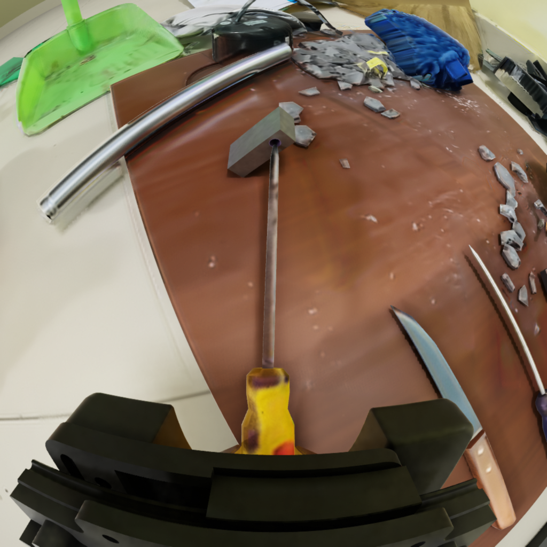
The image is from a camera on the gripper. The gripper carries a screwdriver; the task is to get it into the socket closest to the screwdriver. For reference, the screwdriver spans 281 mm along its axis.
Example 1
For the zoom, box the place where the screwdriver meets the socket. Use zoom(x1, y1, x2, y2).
zoom(220, 100, 320, 200)
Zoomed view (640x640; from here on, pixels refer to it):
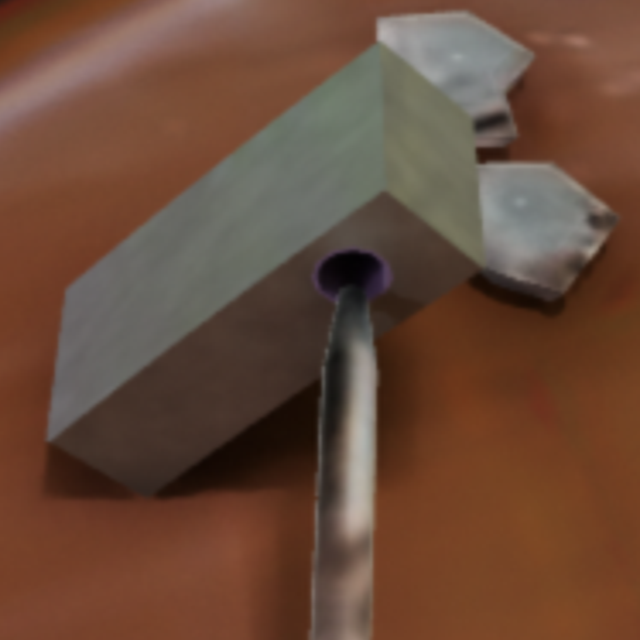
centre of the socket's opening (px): (352, 276)
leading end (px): (352, 294)
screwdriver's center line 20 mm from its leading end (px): (351, 428)
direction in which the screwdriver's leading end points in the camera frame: [0.00, -0.96, 0.28]
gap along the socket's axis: 1.1 mm
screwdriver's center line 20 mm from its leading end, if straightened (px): (353, 417)
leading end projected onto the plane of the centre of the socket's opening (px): (352, 288)
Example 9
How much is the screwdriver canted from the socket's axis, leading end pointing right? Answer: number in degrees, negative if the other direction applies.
1
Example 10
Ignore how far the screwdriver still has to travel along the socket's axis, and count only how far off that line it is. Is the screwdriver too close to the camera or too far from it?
Too far
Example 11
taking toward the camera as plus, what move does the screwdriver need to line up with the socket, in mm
+1.8 mm
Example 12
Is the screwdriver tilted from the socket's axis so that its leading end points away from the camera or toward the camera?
toward
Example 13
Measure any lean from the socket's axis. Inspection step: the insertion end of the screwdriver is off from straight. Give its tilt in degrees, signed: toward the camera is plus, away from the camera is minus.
5°
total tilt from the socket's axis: 5°
